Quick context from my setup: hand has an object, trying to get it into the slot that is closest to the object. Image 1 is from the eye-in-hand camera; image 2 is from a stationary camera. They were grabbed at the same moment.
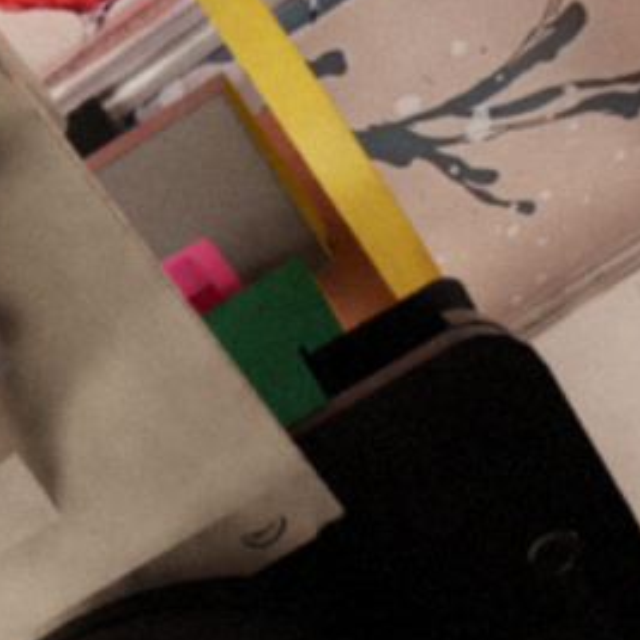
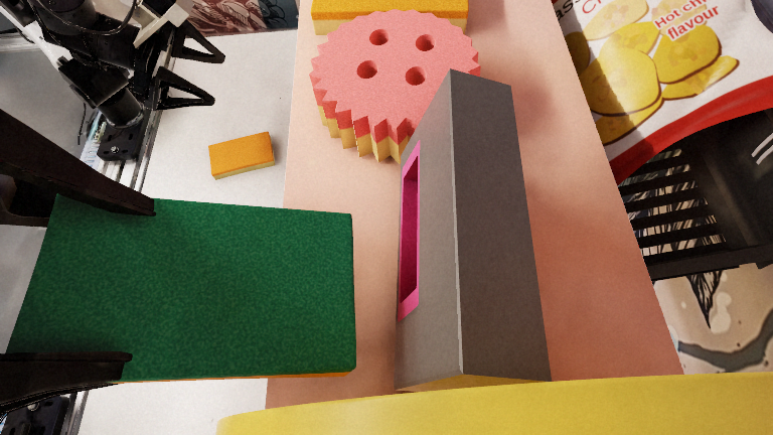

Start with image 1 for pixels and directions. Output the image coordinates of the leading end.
(221, 338)
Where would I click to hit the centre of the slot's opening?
(123, 330)
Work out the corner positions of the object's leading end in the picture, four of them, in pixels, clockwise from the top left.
(106, 369), (300, 251), (334, 307), (146, 421)
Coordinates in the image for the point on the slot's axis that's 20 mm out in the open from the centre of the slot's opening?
(115, 360)
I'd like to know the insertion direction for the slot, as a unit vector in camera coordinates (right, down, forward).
[-0.06, -0.43, 0.90]
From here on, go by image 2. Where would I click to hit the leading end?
(349, 292)
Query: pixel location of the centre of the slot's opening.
(409, 226)
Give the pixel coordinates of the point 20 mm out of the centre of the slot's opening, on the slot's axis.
(368, 219)
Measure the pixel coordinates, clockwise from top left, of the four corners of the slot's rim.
(417, 154), (416, 290), (399, 303), (403, 178)
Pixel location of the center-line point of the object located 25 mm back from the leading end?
(292, 291)
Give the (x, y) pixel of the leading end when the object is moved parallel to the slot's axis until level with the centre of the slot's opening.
(401, 299)
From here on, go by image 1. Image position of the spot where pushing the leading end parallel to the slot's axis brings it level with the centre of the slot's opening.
(222, 304)
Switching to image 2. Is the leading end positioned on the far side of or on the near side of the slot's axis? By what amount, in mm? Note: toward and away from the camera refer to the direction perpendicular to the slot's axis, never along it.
4 mm to the near side
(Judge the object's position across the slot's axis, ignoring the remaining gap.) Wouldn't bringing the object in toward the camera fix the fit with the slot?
No
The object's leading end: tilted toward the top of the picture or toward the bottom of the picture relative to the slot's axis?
up
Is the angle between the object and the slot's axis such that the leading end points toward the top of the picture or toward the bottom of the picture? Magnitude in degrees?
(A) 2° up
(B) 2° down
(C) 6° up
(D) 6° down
C
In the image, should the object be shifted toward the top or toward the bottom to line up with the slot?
Toward the top
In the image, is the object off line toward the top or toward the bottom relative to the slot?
Toward the bottom
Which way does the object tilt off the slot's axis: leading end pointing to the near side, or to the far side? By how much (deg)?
4° to the far side
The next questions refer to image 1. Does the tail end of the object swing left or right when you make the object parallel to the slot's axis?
left
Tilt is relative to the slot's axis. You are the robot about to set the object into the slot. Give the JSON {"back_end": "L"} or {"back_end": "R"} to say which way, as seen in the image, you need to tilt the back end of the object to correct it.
{"back_end": "L"}
